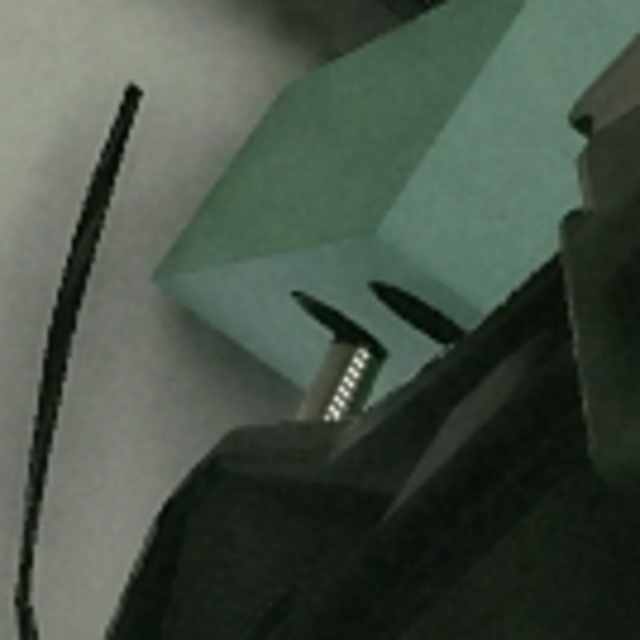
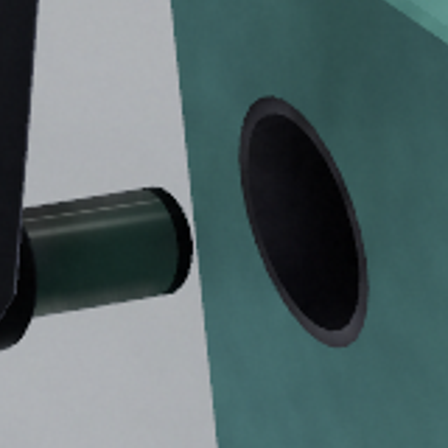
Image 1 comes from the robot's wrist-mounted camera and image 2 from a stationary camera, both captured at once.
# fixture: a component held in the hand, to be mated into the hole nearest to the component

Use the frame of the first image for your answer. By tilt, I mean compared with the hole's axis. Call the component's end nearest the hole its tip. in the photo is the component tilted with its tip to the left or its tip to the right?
left
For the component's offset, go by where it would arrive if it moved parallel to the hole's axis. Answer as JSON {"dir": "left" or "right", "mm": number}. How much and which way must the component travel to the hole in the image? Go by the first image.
{"dir": "right", "mm": 4}
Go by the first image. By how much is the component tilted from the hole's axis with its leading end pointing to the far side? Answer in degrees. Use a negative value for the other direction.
10.0
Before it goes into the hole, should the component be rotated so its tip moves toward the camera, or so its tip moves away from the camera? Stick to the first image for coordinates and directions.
It should be rotated so its tip moves toward the camera.
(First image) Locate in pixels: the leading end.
(360, 346)
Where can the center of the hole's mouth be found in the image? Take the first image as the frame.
(425, 319)
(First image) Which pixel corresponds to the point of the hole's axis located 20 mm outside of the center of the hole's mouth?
(312, 496)
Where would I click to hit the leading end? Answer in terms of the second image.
(166, 239)
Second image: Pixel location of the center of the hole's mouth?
(303, 222)
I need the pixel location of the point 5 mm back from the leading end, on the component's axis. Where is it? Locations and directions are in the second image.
(82, 253)
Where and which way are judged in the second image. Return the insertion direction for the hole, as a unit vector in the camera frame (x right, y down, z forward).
[0.90, -0.30, 0.30]
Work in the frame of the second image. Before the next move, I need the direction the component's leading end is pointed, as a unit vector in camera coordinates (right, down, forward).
[0.87, -0.16, 0.46]
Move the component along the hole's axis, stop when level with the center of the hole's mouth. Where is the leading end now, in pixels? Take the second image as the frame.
(267, 206)
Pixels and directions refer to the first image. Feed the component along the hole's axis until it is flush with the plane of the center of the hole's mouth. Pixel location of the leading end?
(392, 297)
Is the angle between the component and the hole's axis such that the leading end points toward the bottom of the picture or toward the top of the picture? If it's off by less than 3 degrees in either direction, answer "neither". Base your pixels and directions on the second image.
down
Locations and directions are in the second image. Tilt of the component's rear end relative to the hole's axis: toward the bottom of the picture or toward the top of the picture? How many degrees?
up, 7.5 degrees
